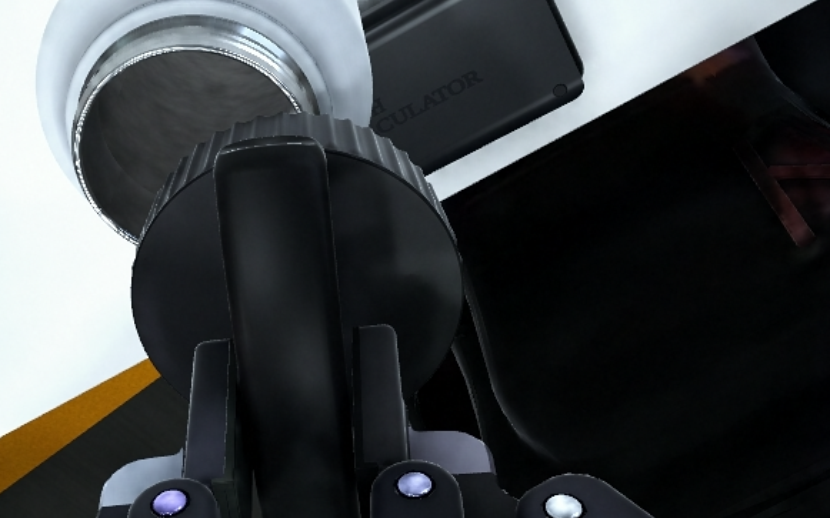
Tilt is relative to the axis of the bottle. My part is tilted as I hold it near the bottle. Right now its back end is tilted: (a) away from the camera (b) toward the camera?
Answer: b
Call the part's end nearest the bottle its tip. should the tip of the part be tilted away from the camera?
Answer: no
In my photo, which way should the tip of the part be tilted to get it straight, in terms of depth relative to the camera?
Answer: Toward the camera
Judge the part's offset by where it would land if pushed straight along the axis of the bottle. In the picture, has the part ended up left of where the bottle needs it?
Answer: No
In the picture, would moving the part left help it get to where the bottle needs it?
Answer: Yes
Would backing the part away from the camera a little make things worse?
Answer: Yes
